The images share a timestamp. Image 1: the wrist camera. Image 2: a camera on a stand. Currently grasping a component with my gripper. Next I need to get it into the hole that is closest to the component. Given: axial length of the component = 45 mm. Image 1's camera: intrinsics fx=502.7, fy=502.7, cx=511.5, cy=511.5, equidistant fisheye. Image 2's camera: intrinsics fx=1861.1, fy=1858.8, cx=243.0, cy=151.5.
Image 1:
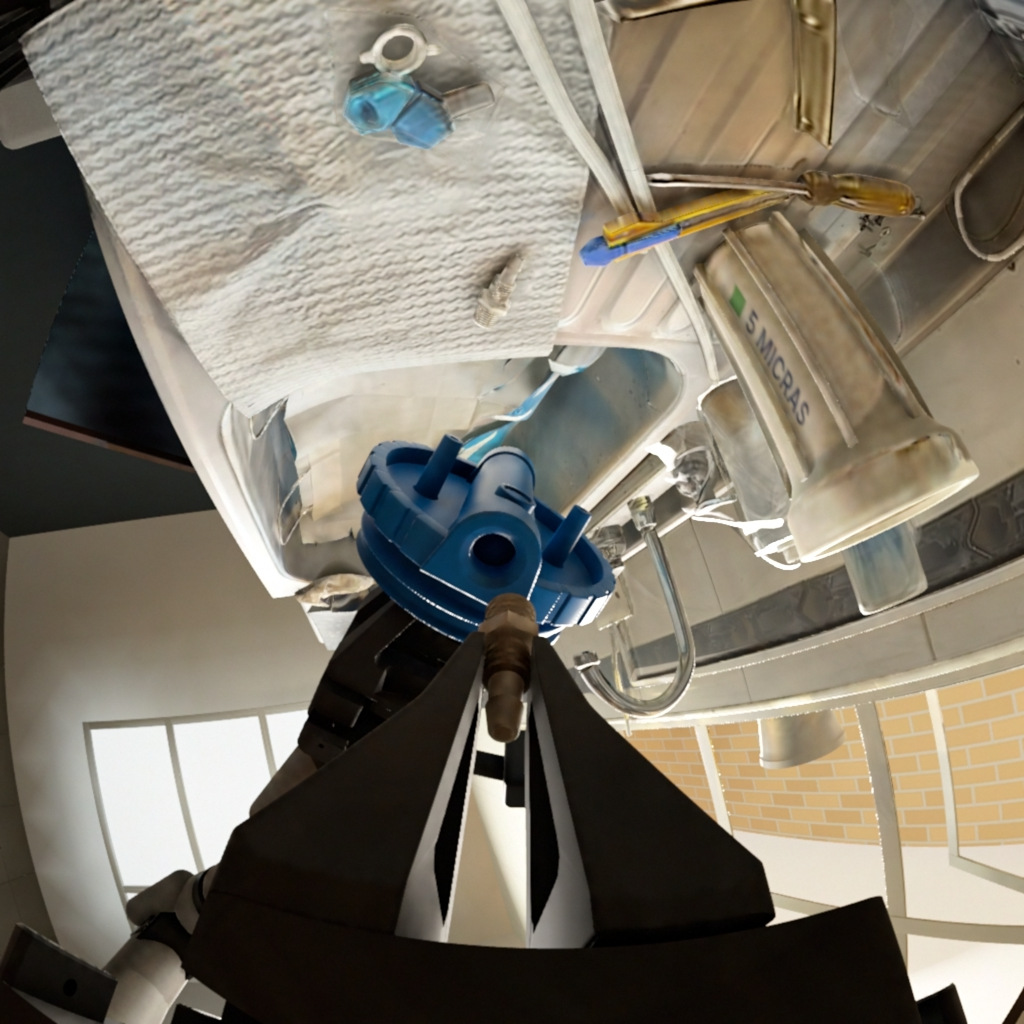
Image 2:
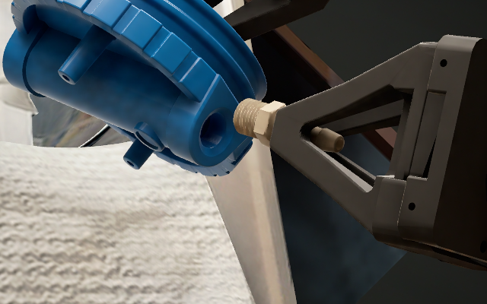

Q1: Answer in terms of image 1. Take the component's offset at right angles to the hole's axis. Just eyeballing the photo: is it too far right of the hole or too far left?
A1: It's too far right.
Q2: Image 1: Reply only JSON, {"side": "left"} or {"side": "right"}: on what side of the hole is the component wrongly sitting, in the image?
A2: {"side": "right"}
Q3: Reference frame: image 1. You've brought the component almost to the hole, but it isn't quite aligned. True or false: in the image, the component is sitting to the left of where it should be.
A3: False
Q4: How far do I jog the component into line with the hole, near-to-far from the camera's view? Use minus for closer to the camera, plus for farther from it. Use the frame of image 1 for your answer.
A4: -9.3 mm
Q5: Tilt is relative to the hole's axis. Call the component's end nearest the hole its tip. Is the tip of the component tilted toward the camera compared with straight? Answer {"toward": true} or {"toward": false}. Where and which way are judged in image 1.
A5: {"toward": true}
